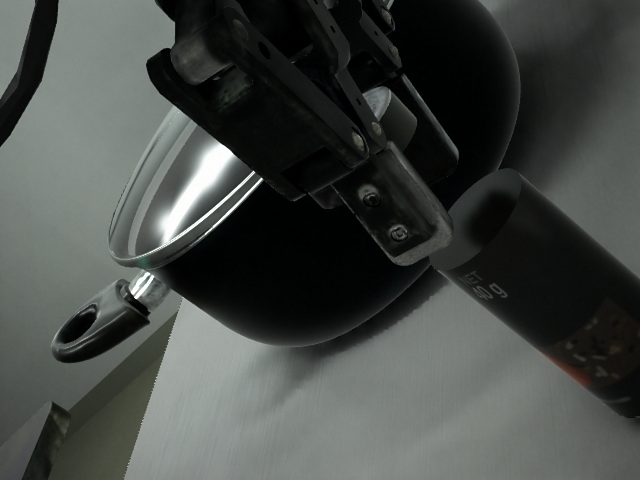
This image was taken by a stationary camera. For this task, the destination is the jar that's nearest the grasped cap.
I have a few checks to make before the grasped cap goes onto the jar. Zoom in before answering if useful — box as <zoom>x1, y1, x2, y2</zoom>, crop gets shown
<zoom>310, 40, 610, 340</zoom>
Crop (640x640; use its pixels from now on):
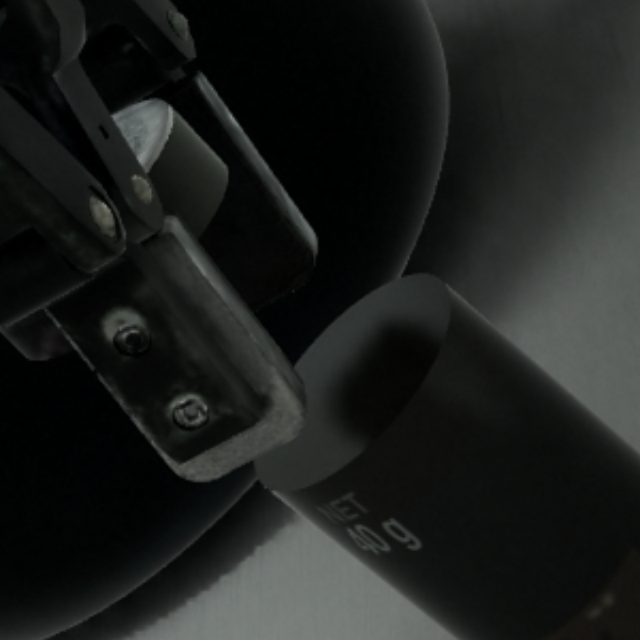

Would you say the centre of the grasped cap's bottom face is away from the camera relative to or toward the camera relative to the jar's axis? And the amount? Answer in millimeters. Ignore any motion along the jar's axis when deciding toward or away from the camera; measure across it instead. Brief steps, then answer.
Leading end at [122, 258], jar at [349, 381]
Gap along the axis ≈ 37.6 mm
Pushed straight on, it lands at [304, 408]
Its miss has a component of 17.0 px away from the camera
Scale that way ≈ 2.75 px/mm
Offset = 17.0 / 2.75 = 6.2 mm
Answer: away, 6.2 mm
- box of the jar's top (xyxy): [253, 273, 451, 490]
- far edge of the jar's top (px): [307, 347]
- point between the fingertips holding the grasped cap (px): [269, 373]
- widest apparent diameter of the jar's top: 271 px
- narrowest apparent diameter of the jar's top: 112 px
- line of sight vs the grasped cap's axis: 73 degrees
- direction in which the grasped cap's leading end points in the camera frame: [0.68, 0.66, 0.32]
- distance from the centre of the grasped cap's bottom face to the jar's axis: 9.7 mm
